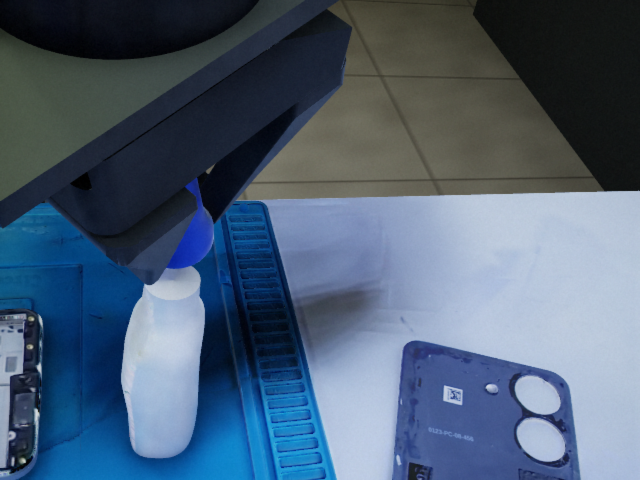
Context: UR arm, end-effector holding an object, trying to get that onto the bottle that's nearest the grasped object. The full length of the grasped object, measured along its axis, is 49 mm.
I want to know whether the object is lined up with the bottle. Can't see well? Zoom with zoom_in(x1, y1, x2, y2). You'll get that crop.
zoom_in(110, 190, 240, 320)
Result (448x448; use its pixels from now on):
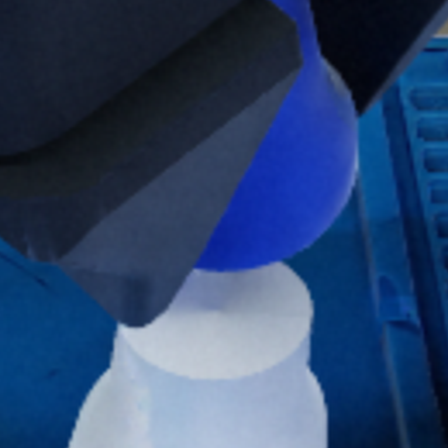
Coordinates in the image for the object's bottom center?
(227, 167)
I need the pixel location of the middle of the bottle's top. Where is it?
(217, 312)
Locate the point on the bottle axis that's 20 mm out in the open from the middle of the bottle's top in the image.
(222, 154)
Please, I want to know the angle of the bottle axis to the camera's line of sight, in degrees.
43.5
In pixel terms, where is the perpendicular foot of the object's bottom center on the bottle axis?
(222, 166)
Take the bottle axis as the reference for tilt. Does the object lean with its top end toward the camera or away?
toward
